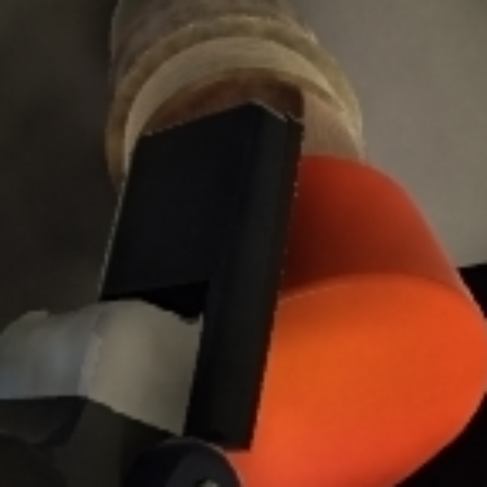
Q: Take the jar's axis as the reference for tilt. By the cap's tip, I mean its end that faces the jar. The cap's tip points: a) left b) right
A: a

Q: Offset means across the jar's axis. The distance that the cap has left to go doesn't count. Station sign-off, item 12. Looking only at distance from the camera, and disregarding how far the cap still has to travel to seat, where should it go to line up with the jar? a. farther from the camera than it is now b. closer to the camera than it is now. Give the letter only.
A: b

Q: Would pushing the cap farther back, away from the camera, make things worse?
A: Yes

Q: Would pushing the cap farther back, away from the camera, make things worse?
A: Yes

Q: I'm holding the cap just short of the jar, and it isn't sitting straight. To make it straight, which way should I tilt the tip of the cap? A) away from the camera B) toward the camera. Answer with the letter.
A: A

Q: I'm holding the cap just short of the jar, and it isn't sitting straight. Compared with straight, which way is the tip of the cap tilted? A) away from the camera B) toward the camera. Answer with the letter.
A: B

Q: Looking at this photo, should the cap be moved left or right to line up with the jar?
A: It should be moved right.
